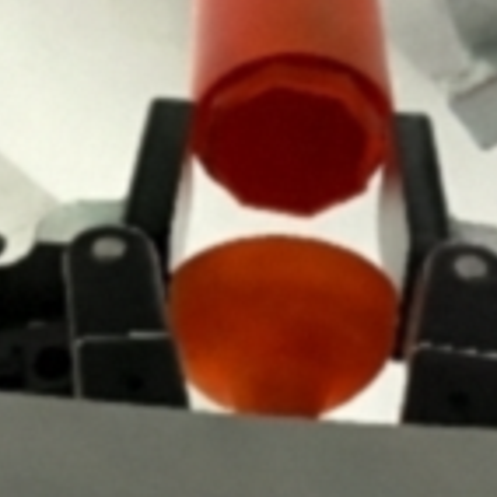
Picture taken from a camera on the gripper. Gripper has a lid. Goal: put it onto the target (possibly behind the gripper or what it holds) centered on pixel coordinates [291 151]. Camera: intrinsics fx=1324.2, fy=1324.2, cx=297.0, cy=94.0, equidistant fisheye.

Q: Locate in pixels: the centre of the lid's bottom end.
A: (280, 312)

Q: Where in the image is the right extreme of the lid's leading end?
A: (402, 319)

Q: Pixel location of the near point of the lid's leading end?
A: (285, 230)

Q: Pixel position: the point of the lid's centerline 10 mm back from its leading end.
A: (277, 368)

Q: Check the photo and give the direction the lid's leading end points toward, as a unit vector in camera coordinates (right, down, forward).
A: [0.03, -0.66, 0.75]

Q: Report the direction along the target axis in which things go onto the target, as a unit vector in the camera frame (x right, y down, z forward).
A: [0.03, -0.61, 0.80]

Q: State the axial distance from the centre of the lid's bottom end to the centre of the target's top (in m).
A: 0.0328

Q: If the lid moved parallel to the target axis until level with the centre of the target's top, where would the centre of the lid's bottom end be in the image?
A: (289, 166)

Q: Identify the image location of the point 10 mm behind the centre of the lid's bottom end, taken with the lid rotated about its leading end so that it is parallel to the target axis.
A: (276, 365)

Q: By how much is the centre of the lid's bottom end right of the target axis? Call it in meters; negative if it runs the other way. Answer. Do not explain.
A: -0.0003

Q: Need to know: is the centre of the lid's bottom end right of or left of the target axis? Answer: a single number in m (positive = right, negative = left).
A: -0.0003

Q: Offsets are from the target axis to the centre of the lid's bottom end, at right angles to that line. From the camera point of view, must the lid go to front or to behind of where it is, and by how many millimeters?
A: To front, 3.1 mm

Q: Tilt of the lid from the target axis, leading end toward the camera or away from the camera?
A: toward
